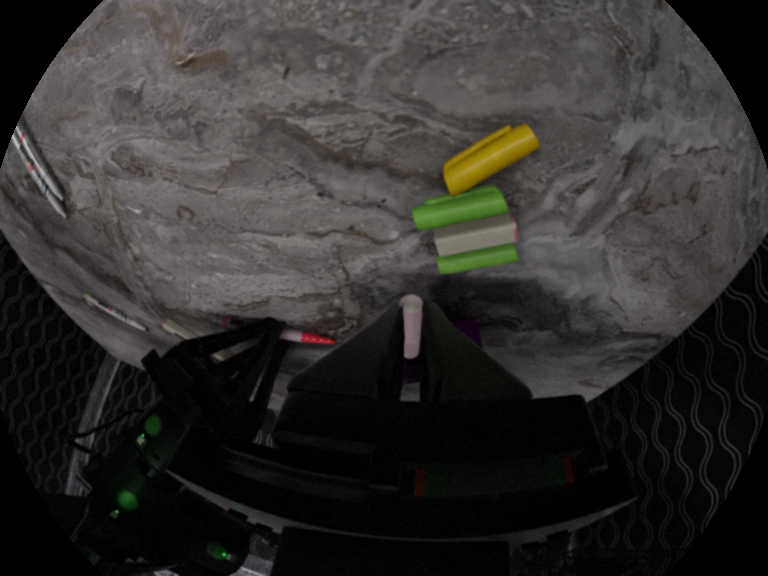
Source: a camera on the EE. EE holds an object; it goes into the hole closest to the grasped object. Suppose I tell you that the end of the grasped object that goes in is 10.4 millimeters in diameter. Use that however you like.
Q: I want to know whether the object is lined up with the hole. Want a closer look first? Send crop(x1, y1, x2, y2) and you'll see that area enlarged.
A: crop(350, 280, 450, 380)
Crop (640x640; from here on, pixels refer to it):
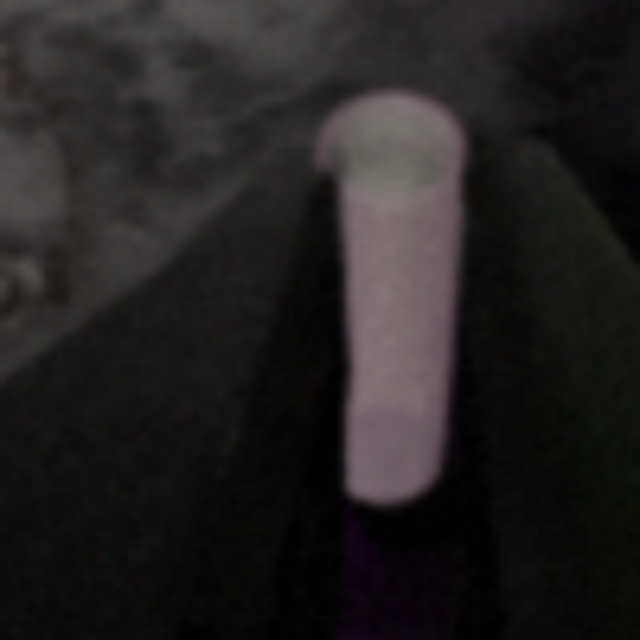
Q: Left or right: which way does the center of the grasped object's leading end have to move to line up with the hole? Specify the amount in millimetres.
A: Right, 2 mm
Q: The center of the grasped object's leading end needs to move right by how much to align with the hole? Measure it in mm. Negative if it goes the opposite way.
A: 2
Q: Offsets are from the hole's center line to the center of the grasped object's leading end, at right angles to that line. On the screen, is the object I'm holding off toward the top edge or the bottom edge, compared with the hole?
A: top
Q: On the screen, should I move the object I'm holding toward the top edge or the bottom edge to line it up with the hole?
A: bottom
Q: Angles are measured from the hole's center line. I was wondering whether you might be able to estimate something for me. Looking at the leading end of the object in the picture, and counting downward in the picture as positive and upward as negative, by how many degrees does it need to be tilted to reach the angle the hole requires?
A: -18°
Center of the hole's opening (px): x=409, y=496
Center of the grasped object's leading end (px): x=383, y=451
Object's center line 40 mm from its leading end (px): x=391, y=154
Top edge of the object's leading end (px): x=381, y=401
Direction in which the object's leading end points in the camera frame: [0.06, 0.68, 0.73]
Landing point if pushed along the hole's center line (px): x=382, y=471
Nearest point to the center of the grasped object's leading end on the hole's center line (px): x=412, y=477
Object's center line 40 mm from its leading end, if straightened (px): x=391, y=318
